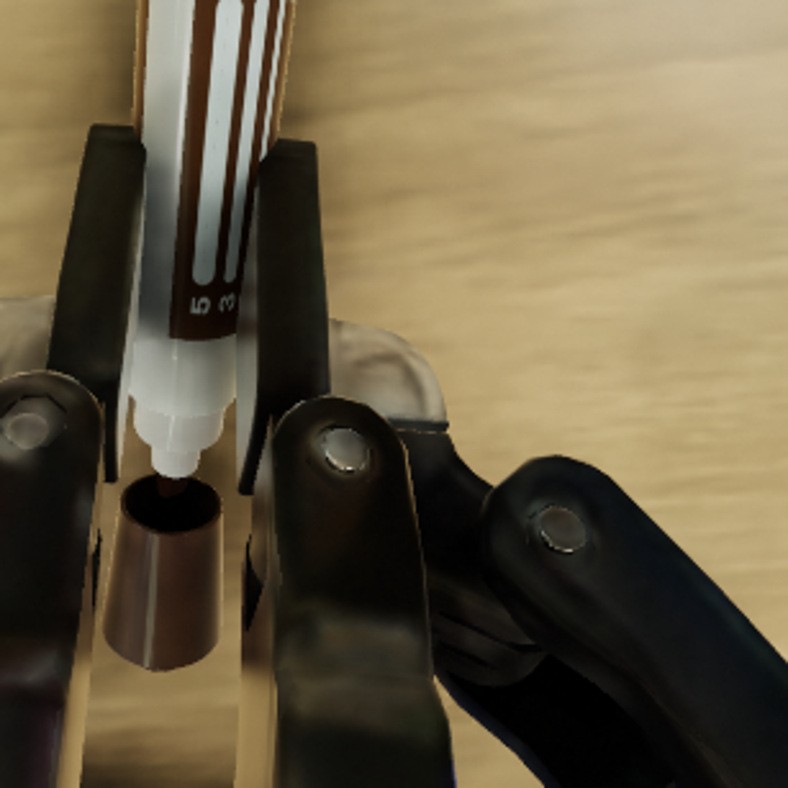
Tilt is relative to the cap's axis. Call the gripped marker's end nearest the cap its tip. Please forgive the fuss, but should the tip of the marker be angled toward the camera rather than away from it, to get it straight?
Yes
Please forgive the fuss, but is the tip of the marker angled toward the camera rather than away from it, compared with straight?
No
